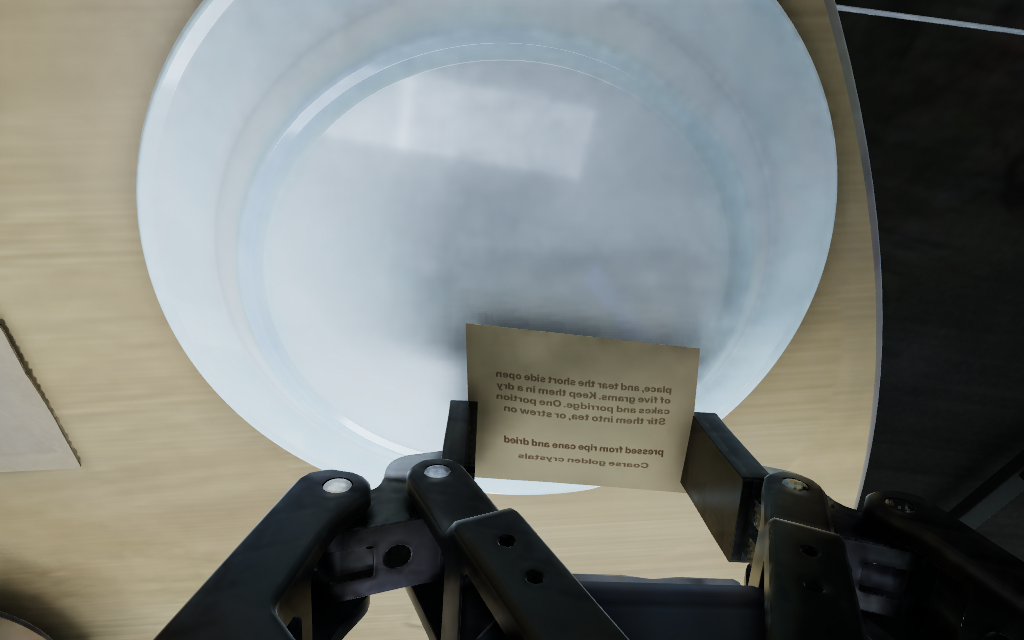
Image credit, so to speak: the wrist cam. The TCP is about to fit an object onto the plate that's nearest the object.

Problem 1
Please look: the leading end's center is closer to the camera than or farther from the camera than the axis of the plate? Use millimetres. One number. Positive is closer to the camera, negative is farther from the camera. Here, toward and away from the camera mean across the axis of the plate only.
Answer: -28.2
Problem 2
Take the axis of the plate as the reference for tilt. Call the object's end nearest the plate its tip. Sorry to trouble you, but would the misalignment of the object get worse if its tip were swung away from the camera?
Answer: Yes
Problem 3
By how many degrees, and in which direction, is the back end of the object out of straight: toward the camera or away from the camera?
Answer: 13°, toward the camera
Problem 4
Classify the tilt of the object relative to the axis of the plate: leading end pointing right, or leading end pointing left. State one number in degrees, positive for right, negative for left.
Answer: 1
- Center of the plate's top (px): (501, 300)
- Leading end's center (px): (576, 410)
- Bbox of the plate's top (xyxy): [230, 16, 758, 478]
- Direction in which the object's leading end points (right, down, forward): [-0.01, -0.37, 0.93]
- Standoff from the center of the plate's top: 17.0 mm
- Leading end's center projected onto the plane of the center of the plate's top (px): (567, 371)
